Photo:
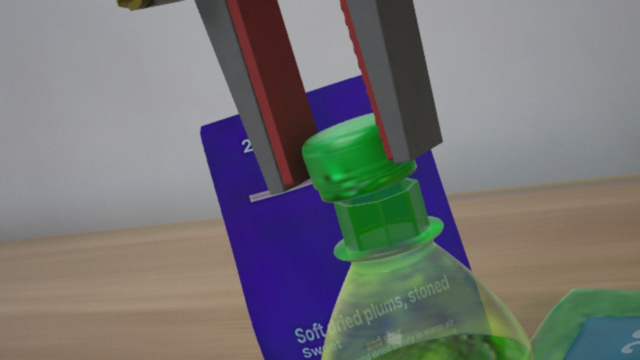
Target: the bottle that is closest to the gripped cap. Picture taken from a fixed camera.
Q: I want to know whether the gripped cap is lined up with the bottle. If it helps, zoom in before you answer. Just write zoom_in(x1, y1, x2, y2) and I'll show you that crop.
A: zoom_in(270, 70, 460, 260)
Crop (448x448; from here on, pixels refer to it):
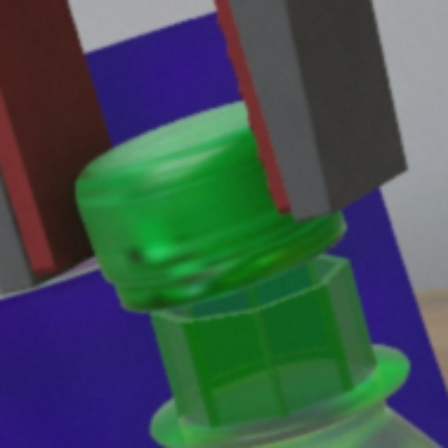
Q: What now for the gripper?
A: Tilt the gripped cap's back end 4 deg right and 2 deg closer to the camera, pivoting on its bottom. Move the gripped cap 1.1 mm right and 3.4 mm farther from the camera. Then guide it straight on.
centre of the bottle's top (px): (249, 286)
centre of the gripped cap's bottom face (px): (234, 267)
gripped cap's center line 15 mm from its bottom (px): (192, 149)
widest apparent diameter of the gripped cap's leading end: 238 px
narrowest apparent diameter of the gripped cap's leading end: 47 px
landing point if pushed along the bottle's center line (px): (242, 295)
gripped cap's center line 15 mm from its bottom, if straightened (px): (201, 147)
